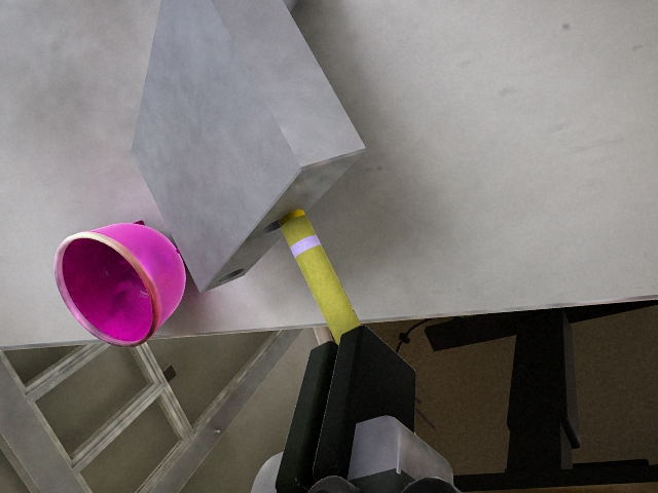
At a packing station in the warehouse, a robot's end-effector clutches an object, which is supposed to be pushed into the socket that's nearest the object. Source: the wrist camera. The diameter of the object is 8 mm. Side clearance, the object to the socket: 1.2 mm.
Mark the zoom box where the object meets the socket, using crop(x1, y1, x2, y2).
crop(230, 150, 380, 300)
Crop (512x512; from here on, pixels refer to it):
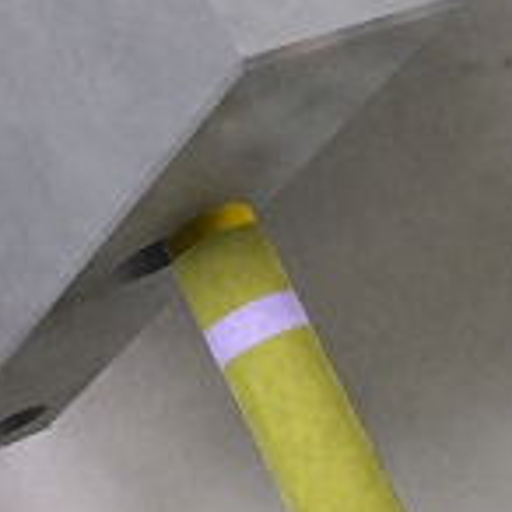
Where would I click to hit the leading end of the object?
(205, 223)
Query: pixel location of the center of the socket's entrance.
(161, 254)
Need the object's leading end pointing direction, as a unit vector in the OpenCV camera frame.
[-0.44, -0.88, 0.15]
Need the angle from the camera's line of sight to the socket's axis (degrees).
78°
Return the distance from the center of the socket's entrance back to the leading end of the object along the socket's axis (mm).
0.5 mm
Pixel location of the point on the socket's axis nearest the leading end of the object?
(164, 259)
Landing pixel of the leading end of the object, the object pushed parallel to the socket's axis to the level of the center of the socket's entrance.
(202, 218)
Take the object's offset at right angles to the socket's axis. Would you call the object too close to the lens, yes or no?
Yes
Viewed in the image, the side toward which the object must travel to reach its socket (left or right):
Left
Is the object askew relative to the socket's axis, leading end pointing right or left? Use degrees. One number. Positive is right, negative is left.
2
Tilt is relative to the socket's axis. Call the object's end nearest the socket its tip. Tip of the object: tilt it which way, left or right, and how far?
2° to the left
